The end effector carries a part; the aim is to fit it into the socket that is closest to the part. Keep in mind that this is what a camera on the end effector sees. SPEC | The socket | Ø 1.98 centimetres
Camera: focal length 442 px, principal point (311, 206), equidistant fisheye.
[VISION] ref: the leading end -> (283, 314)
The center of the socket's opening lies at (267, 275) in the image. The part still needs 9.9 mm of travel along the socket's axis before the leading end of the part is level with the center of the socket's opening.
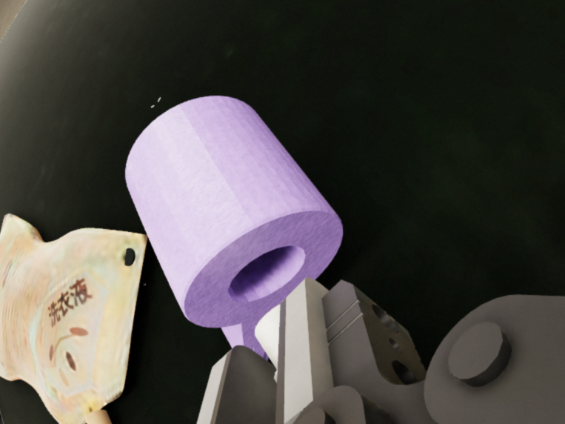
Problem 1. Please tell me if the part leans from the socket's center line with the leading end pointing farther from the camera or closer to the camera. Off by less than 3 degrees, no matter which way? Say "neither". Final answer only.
neither
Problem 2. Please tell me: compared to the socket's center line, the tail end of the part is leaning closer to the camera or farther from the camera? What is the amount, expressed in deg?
1 degree farther
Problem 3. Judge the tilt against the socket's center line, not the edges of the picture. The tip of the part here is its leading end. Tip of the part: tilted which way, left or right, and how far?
2° to the left
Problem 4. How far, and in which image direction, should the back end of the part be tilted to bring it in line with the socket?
2° to the left
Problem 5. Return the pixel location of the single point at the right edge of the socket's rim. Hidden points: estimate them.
(304, 252)
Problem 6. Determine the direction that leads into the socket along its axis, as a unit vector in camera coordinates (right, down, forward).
[-0.53, -0.69, 0.49]
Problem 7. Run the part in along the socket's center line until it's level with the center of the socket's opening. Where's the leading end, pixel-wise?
(261, 279)
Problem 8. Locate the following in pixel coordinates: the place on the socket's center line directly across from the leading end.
(289, 310)
